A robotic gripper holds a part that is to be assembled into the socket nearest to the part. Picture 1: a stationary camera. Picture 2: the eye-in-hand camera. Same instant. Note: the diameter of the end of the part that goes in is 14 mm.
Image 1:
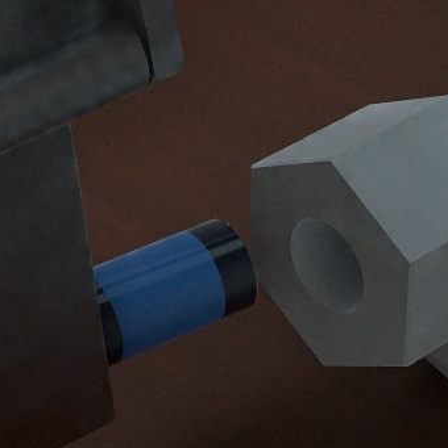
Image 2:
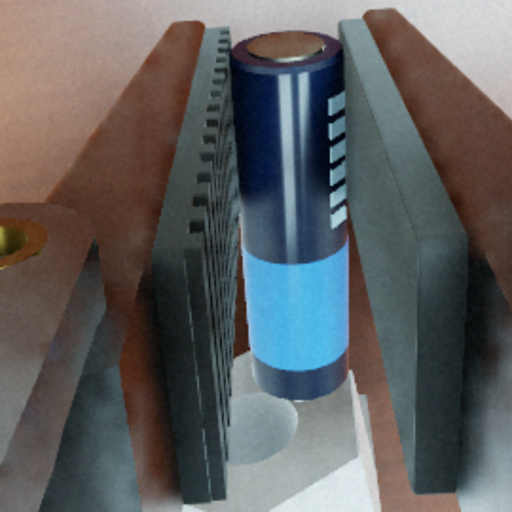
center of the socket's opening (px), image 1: (326, 266)
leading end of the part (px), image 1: (241, 259)
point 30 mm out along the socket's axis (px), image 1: (173, 352)
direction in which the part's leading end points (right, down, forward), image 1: [0.80, -0.35, 0.48]
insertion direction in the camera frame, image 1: [0.69, -0.40, 0.60]
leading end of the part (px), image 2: (300, 379)
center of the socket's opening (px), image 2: (249, 427)
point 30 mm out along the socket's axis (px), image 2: (196, 270)
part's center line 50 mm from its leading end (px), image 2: (285, 46)
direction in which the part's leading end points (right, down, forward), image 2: [0.06, 0.84, 0.54]
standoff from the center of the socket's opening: 7.9 mm
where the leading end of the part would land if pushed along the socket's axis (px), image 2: (311, 417)
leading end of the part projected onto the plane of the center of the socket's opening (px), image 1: (280, 237)
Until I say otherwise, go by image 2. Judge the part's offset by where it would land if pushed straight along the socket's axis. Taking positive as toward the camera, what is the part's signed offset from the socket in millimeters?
+2.1 mm
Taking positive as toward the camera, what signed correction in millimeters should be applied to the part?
-2.1 mm
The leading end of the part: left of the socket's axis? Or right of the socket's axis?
right
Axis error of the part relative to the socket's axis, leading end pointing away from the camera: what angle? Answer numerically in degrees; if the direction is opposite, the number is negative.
0
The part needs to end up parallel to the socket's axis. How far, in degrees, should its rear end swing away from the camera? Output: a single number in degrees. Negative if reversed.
0
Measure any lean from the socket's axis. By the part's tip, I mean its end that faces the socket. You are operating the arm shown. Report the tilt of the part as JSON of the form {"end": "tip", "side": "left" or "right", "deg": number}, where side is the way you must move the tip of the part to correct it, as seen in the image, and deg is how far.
{"end": "tip", "side": "right", "deg": 10}
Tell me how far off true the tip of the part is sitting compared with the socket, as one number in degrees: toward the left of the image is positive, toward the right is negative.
10°
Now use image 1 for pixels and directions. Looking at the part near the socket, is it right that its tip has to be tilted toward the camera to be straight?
No
